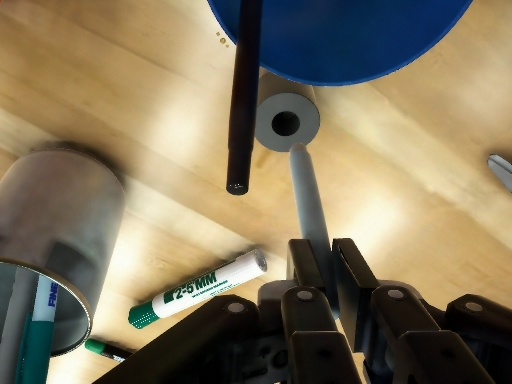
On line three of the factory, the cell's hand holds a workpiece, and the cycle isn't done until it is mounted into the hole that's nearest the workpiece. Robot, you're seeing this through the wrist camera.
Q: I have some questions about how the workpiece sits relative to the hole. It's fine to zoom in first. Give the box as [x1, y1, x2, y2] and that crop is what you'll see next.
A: [250, 100, 370, 220]
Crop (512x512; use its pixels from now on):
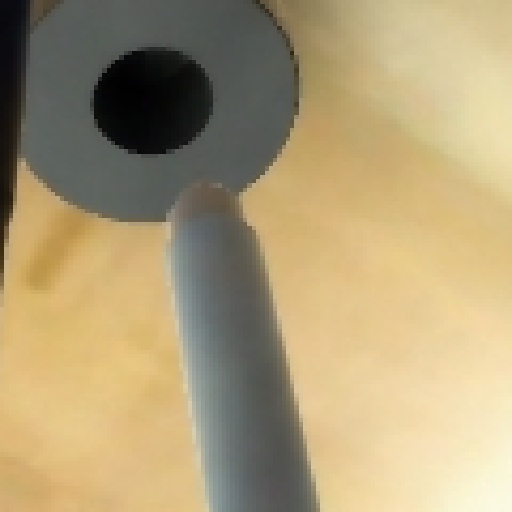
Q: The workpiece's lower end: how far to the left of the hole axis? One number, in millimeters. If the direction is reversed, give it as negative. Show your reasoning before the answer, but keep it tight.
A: Leading end at (199, 181), hole at (152, 102)
Gap along the axis ≈ 15.7 mm
Pushed straight in, it lands at (188, 110)
Its miss has a component of 34.7 px to the right
Scale that way ≈ 8.49 px/mm
Offset = 34.7 / 8.49 = 4.1 mm
So: -4.1
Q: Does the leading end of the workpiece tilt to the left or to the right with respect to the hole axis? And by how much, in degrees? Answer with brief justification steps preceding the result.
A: Leading end at (199, 181)
50 mm back along its center line: (254, 468)
If it were straight, that would be at (244, 471)
The difference has a component of 10.2 px to the right
At about 10.87 px/mm, that's 10.2 / 10.87 = 0.9 mm
Its rear end leans asin(0.9 / 50) = 1° that way, so its leading end points to the left
So: left, 1°
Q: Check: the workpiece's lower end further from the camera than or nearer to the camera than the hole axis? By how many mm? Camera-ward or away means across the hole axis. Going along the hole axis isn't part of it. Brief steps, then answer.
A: Leading end at (199, 181), hole at (152, 102)
Gap along the axis ≈ 15.7 mm
Pushed straight in, it lands at (188, 110)
Its miss has a component of 13.3 px further from the camera
Scale that way ≈ 7.35 px/mm
Offset = 13.3 / 7.35 = 1.8 mm
So: further, 1.8 mm
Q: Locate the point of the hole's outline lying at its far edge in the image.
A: (160, 154)
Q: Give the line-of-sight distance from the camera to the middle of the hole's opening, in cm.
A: 23.8 cm
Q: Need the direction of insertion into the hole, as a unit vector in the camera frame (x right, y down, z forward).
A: [-0.01, -0.62, 0.78]
